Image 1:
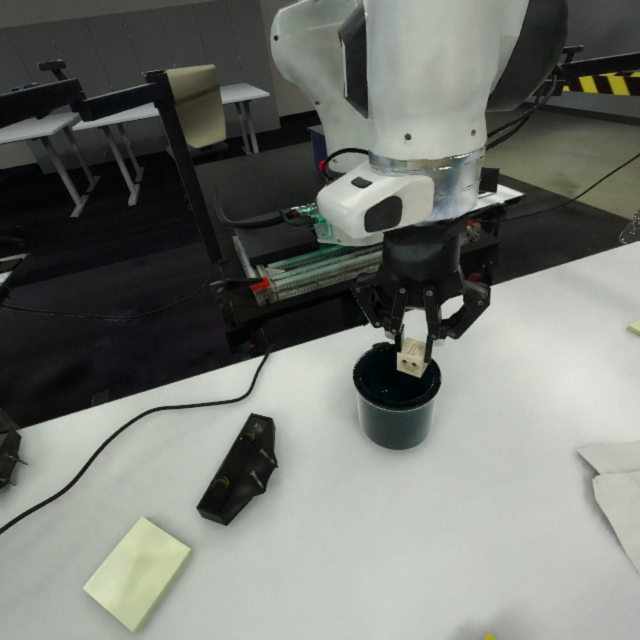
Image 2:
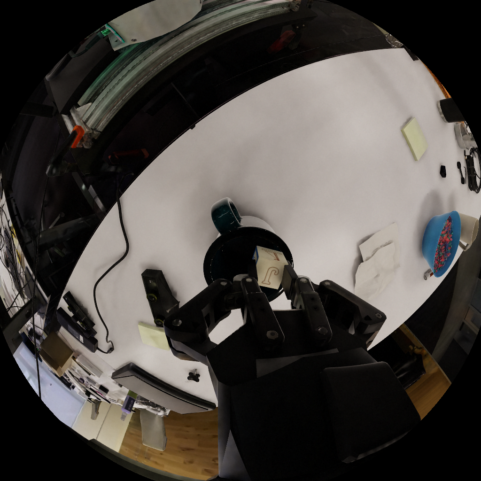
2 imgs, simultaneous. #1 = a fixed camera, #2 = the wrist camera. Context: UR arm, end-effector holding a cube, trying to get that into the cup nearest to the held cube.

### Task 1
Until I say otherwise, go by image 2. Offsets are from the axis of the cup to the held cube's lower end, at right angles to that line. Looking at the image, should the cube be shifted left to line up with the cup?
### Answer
Yes
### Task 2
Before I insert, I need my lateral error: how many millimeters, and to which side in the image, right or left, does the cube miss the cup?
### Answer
20 mm, right
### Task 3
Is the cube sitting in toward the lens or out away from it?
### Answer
in
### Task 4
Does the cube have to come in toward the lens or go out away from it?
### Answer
out
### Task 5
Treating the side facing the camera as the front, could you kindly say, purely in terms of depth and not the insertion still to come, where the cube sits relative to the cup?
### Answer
In front of it
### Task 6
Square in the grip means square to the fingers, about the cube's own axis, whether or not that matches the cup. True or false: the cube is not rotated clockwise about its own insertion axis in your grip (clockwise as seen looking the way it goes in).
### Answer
False
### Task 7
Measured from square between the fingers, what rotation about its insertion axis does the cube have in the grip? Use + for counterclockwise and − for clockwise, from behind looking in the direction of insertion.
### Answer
-13°
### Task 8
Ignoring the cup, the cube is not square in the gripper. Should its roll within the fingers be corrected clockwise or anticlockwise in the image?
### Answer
Anticlockwise
